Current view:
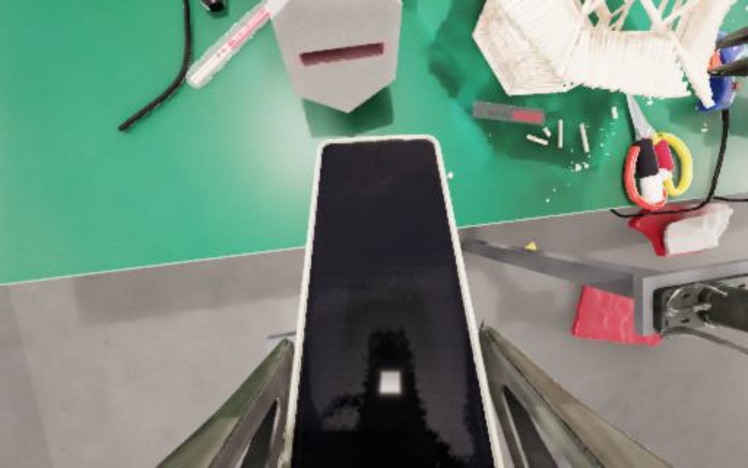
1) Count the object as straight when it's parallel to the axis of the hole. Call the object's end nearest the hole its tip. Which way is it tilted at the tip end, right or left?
right
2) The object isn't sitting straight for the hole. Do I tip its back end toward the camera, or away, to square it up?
Away
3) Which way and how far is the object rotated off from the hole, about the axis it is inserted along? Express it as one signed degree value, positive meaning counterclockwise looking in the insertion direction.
+3°
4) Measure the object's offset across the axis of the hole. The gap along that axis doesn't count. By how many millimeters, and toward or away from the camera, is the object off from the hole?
13.2 mm toward the camera.
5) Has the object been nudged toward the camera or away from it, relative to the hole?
Toward it
